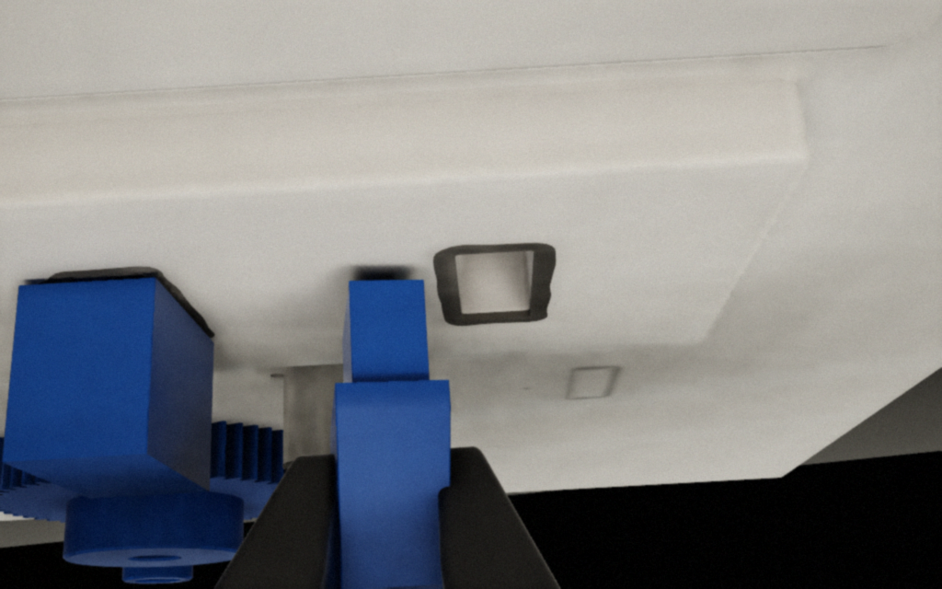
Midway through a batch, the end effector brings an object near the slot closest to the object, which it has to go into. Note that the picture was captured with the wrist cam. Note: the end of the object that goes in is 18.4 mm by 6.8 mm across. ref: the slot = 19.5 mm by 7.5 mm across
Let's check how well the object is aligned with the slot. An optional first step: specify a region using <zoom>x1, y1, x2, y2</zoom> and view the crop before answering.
<zoom>160, 49, 700, 589</zoom>
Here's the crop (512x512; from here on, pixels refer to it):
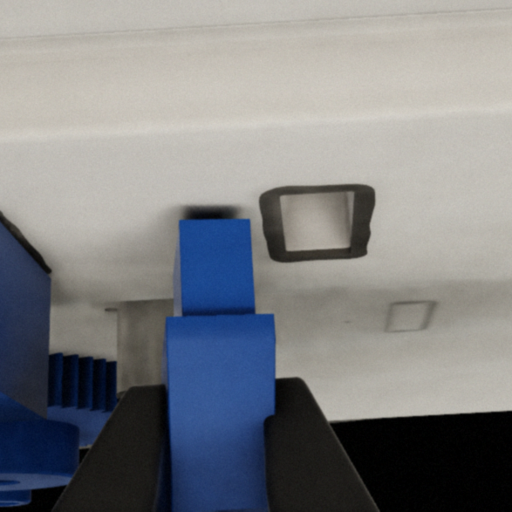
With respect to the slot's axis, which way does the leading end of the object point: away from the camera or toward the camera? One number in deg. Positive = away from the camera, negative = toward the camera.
0
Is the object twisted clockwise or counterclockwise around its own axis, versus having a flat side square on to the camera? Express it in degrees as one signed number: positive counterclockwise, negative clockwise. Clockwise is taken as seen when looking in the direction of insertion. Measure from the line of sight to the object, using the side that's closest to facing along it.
-4
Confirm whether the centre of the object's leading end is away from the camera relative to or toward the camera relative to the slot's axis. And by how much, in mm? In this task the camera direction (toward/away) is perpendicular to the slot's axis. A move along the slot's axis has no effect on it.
0 mm
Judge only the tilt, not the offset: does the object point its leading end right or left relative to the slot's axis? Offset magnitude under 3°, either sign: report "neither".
neither
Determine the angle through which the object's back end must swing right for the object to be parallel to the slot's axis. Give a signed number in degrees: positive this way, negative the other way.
-1
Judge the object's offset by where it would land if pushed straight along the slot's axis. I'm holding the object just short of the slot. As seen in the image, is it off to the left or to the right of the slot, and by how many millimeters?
To the left, 12 mm
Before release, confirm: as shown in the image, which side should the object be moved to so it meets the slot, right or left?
Right
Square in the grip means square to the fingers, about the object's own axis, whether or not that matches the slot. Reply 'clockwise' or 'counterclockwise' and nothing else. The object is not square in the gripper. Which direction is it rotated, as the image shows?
clockwise
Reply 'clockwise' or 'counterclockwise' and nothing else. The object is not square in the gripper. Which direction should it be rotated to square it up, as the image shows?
counterclockwise
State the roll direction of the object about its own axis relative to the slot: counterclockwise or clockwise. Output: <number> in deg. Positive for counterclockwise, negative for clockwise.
-10
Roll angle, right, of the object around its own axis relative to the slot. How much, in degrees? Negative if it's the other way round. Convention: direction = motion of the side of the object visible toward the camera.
10
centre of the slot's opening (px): (318, 227)
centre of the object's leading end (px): (208, 249)
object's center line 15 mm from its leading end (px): (214, 394)
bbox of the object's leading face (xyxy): [172, 218, 250, 276]
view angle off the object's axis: 72°
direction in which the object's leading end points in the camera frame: [-0.07, -0.94, 0.32]
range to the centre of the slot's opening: 10.6 cm
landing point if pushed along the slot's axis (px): (208, 230)
